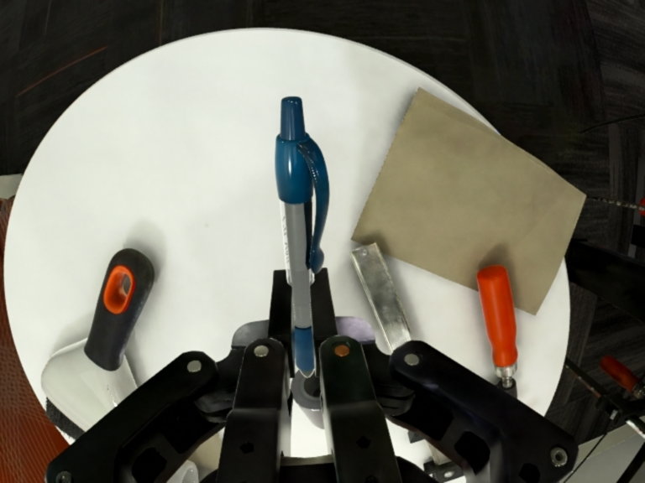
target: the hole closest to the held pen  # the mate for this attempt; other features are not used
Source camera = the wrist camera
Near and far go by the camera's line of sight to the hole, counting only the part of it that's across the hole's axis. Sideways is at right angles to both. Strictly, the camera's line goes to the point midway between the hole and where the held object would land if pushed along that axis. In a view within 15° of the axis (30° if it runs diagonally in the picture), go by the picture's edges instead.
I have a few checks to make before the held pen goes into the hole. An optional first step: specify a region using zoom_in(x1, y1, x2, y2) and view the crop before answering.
zoom_in(240, 320, 340, 420)
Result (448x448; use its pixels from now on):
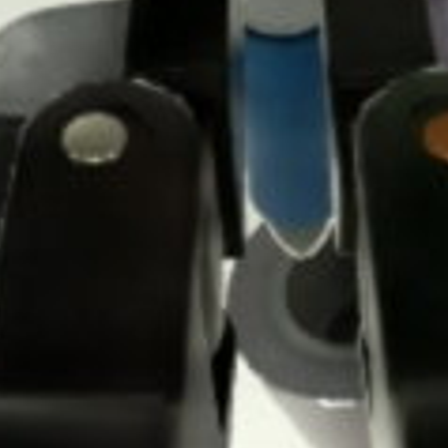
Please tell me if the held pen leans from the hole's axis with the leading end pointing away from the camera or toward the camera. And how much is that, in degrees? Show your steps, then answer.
Leading end at (302, 243)
30 mm back along its center line: (294, 123)
If it were straight, that would be at (227, 109)
The difference has a component of 37.1 px toward the camera
At about 7.27 px/mm, that's 37.1 / 7.27 = 5.1 mm
Its rear end leans asin(5.1 / 30) = 10° that way, so its leading end points away from the camera
Answer: Away, 10°
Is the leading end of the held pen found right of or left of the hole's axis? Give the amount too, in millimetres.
Left, 2.9 mm
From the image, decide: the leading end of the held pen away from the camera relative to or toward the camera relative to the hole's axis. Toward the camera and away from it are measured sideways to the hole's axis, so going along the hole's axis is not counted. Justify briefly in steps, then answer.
Leading end at (302, 243), hole at (351, 284)
Gap along the axis ≈ 8.1 mm
Pushed straight in, it lands at (319, 273)
Its miss has a component of 24.6 px away from the camera
Scale that way ≈ 6.61 px/mm
Offset = 24.6 / 6.61 = 3.7 mm
Answer: Away
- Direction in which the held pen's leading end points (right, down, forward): [-0.01, 0.76, 0.66]
